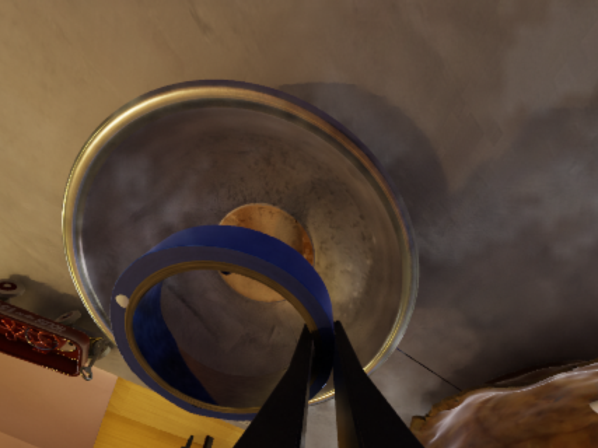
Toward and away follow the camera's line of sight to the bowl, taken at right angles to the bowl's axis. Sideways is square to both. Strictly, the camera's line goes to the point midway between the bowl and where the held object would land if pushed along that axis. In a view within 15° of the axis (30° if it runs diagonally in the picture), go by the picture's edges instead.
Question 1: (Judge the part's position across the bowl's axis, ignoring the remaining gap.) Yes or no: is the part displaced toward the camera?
Yes

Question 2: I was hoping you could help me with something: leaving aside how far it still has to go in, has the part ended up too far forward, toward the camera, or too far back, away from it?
forward
